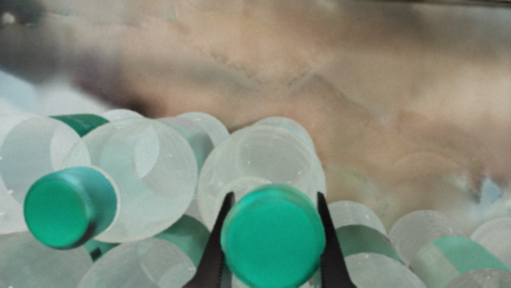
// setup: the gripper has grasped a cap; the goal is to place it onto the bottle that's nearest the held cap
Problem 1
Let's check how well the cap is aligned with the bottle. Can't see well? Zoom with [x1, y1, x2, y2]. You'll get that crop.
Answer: [170, 48, 410, 288]
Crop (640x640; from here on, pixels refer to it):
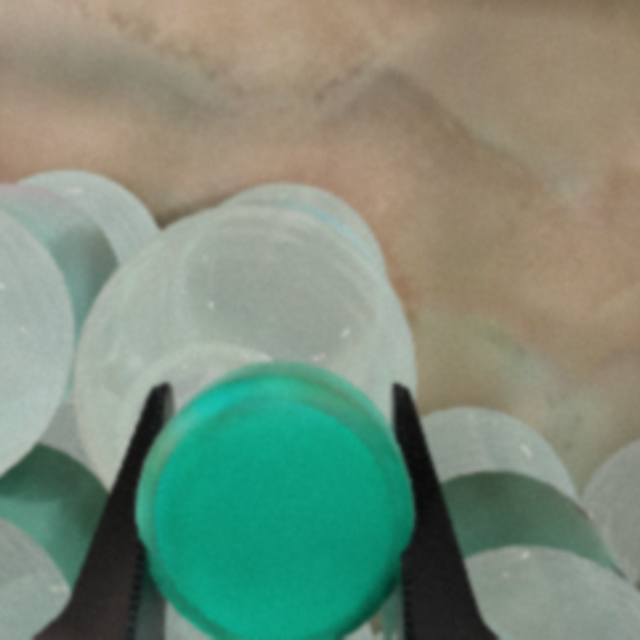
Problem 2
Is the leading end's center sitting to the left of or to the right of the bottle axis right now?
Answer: Right
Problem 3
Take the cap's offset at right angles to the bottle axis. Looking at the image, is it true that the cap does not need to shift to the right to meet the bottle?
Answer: Yes
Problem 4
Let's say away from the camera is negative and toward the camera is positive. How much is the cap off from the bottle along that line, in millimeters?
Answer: +7 mm
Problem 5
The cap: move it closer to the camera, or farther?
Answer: Farther
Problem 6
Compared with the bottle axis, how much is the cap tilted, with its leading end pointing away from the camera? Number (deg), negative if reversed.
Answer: 6
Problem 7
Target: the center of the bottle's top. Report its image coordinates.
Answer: (202, 479)
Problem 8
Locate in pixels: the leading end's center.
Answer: (281, 484)
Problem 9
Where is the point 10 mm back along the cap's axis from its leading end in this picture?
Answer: (276, 503)
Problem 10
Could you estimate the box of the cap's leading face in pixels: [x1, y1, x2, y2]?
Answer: [158, 360, 406, 609]
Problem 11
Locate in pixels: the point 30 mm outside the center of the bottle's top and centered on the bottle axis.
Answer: (166, 567)
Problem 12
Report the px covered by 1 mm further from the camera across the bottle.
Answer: 7.0
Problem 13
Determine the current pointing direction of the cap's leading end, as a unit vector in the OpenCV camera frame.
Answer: [0.11, 0.01, 0.99]
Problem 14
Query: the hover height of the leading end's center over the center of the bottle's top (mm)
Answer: 13
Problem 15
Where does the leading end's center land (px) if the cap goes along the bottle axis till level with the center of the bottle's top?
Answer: (286, 454)
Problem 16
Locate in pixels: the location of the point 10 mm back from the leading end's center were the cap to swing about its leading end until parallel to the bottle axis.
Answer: (276, 513)
